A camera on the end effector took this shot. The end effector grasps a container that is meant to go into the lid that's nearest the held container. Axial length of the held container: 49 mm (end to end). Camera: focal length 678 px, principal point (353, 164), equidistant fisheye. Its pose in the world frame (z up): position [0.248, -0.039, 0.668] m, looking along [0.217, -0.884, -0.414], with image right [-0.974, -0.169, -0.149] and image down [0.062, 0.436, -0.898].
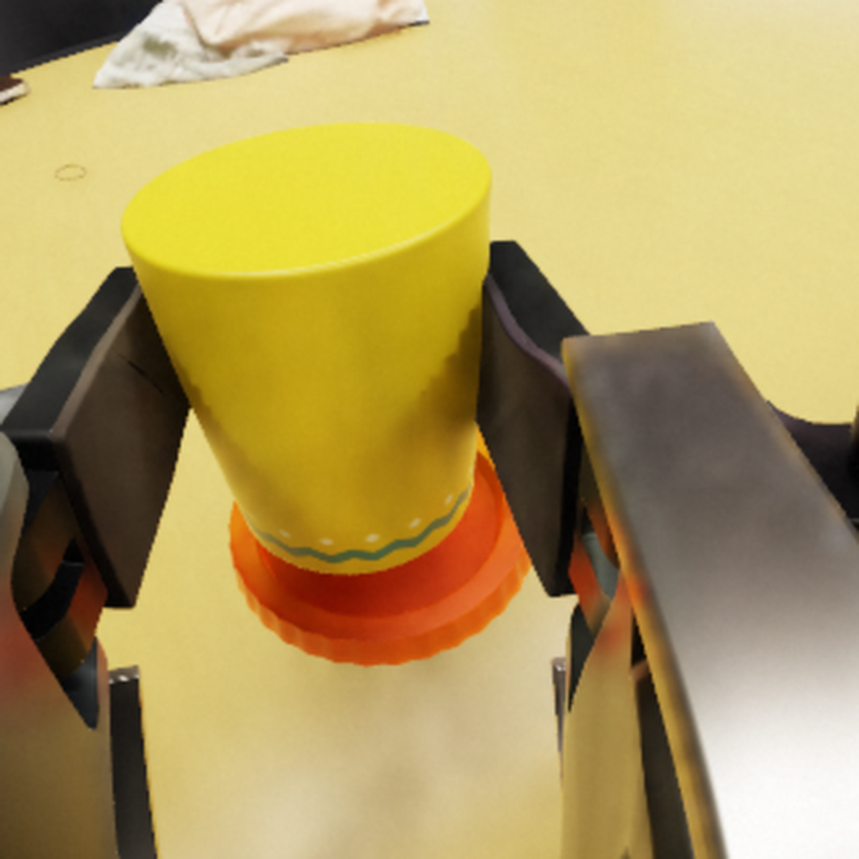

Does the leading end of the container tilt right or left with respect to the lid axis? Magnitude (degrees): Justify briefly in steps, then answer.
Leading end at (356, 483)
30 mm back along its center line: (326, 320)
If it were straight, that would be at (319, 331)
The difference has a component of 8.7 px right
At about 8.16 px/mm, that's 8.7 / 8.16 = 1.1 mm
Its rear end leans asin(1.1 / 30) = 2° that way, so its leading end points left
Answer: left, 2°
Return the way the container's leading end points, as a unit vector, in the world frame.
[0.01, 0.08, -1.00]
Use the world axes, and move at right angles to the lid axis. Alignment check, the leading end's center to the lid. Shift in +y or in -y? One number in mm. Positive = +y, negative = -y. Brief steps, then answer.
Move right ≈ 2.2 mm, along [-0.94, -0.33, 0.00]
Move away from the camera ≈ 0.4 mm, along [0.33, -0.94, 0.00]
y: 2.2 × -0.33 + 0.4 × -0.94 = -1.1 mm
Answer: -1.1
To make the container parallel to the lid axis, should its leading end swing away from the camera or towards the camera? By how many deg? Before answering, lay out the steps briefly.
If it were straight, the container would be seen about 39° from end-on
It's seen about 43° from end-on
Its rear end leans 43 - 39 = 4° away from the camera, so its leading end points towards the camera
Answer: away, 4°
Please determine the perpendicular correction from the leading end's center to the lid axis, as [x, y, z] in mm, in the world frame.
[-1.9, -1.1, 0.0]
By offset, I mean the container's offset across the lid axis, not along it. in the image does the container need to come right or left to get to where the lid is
right
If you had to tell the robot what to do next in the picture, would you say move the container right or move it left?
I'd say move it right.
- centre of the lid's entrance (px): (376, 507)
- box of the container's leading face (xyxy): [242, 409, 472, 576]
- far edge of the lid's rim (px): (356, 423)
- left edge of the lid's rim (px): (254, 531)
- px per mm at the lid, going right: 6.4
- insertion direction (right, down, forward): [0.15, 0.90, 0.41]
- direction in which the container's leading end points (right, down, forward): [0.12, 0.93, 0.35]
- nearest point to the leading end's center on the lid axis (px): (370, 478)
